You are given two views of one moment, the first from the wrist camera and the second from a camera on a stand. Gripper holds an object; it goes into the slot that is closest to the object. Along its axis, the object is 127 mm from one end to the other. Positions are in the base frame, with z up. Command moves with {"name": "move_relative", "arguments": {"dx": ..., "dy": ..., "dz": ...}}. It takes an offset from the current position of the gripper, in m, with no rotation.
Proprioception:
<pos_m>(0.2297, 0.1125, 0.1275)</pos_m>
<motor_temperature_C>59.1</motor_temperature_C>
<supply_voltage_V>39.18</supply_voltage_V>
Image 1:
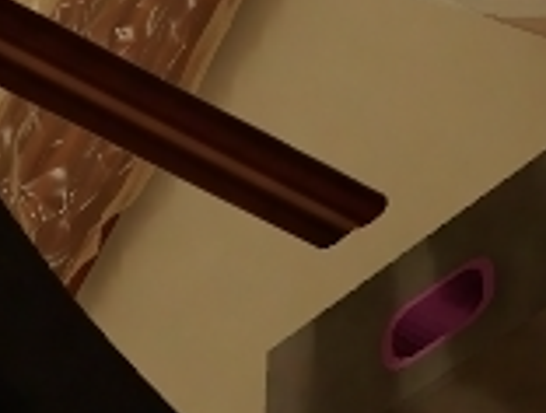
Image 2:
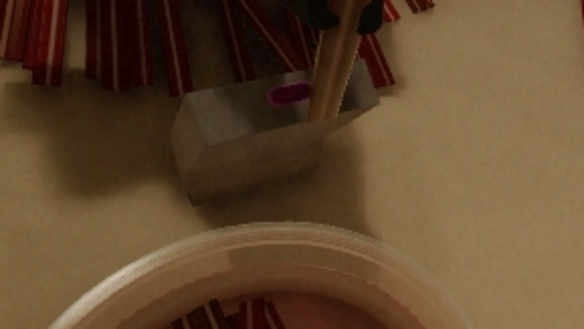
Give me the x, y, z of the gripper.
(0.2297, 0.1125, 0.1275)
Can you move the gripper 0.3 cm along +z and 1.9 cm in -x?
{"name": "move_relative", "arguments": {"dx": -0.0190, "dy": 0.0000, "dz": 0.0030}}
